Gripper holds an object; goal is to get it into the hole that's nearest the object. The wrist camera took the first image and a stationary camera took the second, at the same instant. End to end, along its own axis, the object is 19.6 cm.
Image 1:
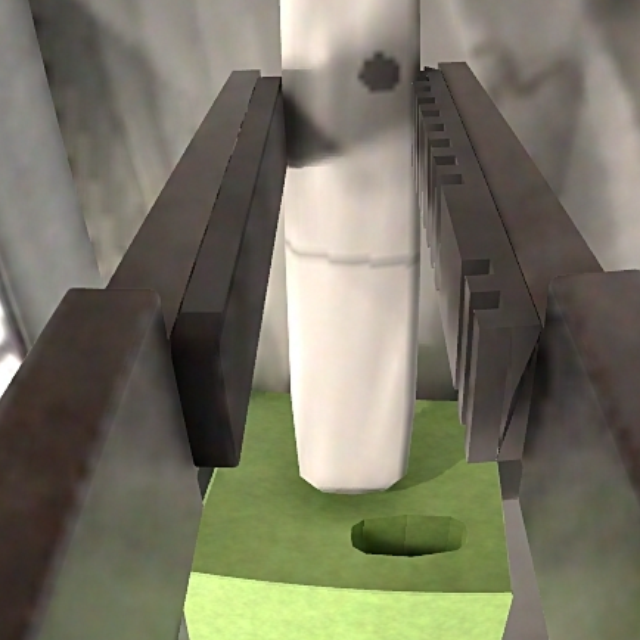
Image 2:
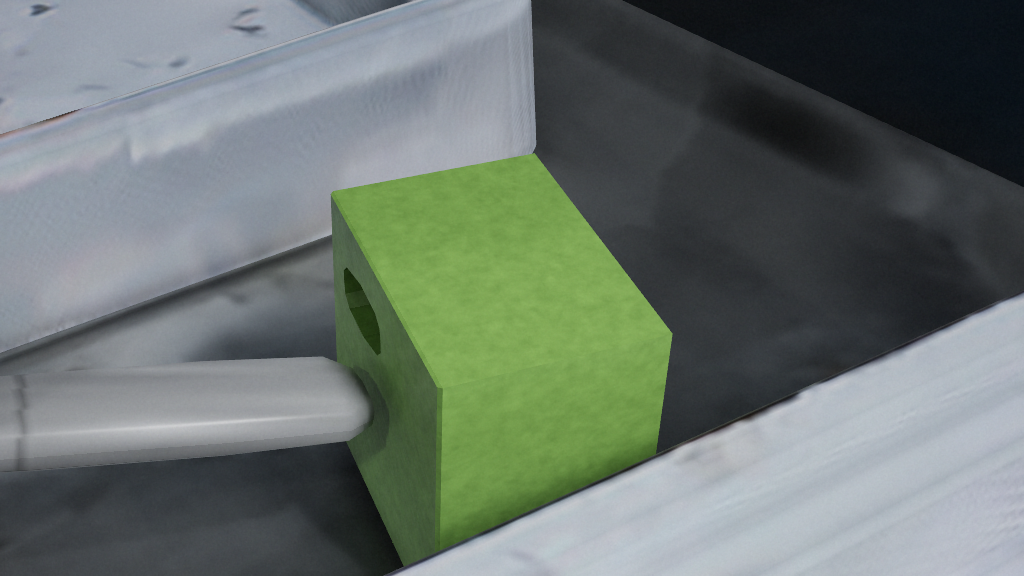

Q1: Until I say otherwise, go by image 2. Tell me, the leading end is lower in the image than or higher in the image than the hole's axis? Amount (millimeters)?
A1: Lower, 14.7 mm
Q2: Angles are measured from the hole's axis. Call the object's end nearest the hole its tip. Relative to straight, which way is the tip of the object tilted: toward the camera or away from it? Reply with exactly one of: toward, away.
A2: away
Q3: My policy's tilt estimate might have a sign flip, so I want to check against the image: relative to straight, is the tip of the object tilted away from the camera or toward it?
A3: The tip is tilted away from the camera.
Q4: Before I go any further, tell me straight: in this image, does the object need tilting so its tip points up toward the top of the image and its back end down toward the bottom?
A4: Yes
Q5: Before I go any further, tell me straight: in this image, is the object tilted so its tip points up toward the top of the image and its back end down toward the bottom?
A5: No
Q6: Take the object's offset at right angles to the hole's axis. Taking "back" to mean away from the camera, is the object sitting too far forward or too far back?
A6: too far forward
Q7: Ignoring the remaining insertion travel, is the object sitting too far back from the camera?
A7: No.
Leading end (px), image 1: (353, 484)
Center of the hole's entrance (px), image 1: (409, 535)
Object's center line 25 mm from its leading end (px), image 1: (354, 398)
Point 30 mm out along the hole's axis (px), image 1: (421, 406)
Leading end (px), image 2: (365, 395)
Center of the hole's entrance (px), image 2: (361, 310)
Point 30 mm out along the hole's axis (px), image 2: (192, 347)
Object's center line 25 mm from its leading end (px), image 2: (224, 406)
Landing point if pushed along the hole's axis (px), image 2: (382, 392)
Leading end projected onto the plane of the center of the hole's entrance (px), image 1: (352, 495)
